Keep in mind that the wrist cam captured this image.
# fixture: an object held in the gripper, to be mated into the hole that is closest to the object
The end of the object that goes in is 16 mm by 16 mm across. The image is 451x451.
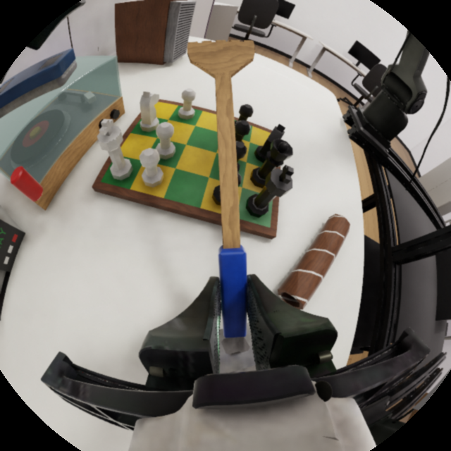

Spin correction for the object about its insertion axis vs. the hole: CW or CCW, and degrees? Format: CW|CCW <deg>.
CCW 16
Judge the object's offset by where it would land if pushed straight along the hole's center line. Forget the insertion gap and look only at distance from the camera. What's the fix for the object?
Move it toward the camera.
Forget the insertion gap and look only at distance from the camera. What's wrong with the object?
Too far from the camera.
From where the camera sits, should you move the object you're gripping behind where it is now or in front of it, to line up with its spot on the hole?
In front
